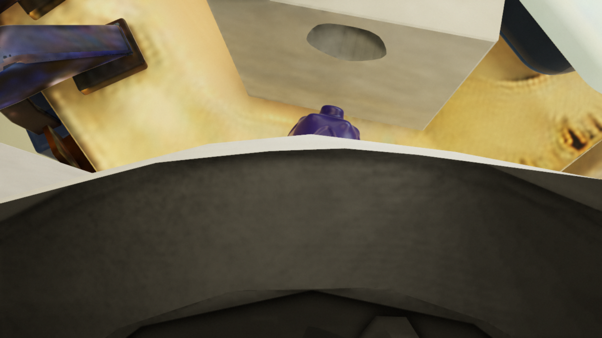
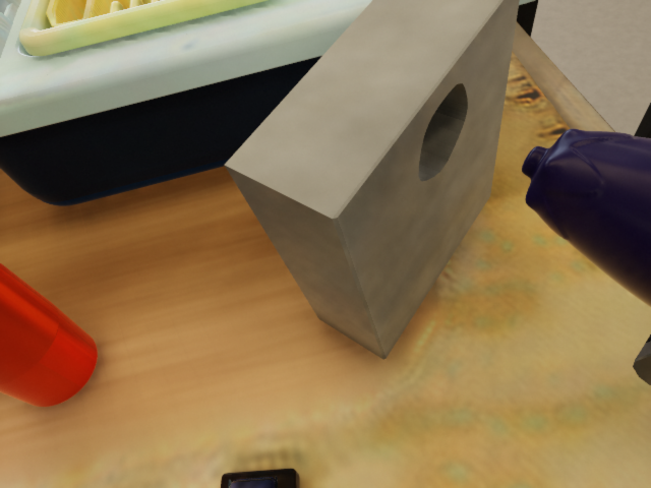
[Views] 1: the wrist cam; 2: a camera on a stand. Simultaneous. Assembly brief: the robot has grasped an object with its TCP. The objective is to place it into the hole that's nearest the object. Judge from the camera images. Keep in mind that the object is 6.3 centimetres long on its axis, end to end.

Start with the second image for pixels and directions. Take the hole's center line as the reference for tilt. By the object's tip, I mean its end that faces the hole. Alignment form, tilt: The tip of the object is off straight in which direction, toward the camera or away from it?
The tip is off straight by 4° toward the camera.
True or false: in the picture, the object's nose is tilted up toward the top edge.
True
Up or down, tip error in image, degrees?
Up 5°
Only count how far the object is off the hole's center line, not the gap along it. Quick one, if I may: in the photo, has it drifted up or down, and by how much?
Up, 1.4 mm
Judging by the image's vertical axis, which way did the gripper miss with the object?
Up
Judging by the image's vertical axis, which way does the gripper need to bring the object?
Down
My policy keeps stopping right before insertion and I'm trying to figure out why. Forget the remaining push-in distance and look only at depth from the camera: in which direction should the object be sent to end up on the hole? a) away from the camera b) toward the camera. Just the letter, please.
a
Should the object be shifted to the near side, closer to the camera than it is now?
No
